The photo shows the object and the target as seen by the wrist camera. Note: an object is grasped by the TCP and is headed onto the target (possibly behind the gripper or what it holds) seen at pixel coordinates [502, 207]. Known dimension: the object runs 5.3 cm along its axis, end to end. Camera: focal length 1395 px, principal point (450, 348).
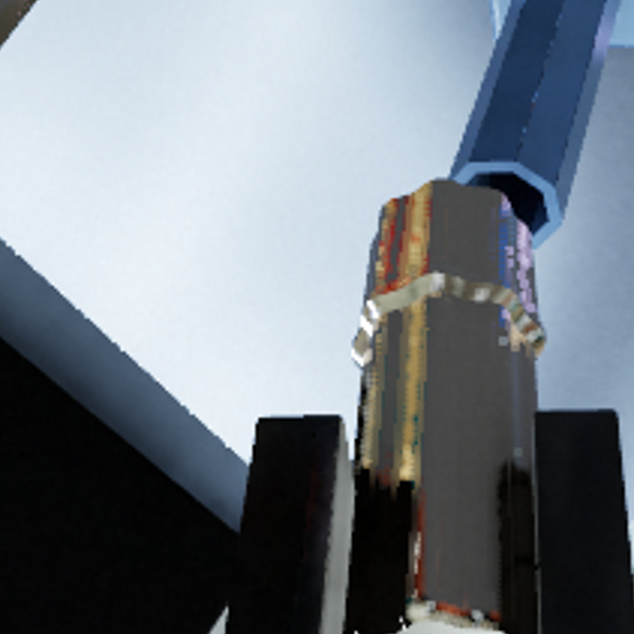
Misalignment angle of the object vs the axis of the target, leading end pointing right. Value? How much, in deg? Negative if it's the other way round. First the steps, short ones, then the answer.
Leading end at (450, 244)
30 mm back along its center line: (445, 455)
If it were straight, that would be at (375, 464)
The difference has a component of 64.1 px right
At about 11.28 px/mm, that's 64.1 / 11.28 = 5.7 mm
Its tail end leans asin(5.7 / 30) = 11° that way, so its leading end points left
Answer: -11
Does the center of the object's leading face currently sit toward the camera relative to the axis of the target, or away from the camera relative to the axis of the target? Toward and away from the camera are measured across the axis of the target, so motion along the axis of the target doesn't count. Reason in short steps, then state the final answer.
Leading end at (450, 244), target at (502, 207)
Gap along the axis ≈ 9.7 mm
Pushed straight on, it lands at (470, 185)
Its miss has a component of 11.2 px toward the camera
Scale that way ≈ 6.91 px/mm
Offset = 11.2 / 6.91 = 1.6 mm
Answer: Toward
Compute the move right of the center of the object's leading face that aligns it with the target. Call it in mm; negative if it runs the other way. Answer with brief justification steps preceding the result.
Leading end at (450, 244), target at (502, 207)
Gap along the axis ≈ 9.7 mm
Pushed straight on, it lands at (470, 185)
Its miss has a component of 37.7 px left
Scale that way ≈ 9.18 px/mm
Offset = 37.7 / 9.18 = 4.1 mm
Answer: 4.1
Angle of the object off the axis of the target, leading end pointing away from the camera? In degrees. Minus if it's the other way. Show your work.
If it were straight, the object would be seen about 44° from end-on
It's seen about 38° from end-on
Its tail end leans 44 - 38 = 6° toward the camera, so its leading end points away from the camera
Answer: 6
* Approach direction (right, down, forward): [0.22, -0.71, 0.67]
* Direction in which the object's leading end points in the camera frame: [0.01, -0.68, 0.74]
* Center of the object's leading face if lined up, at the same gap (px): (484, 266)
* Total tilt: 13°
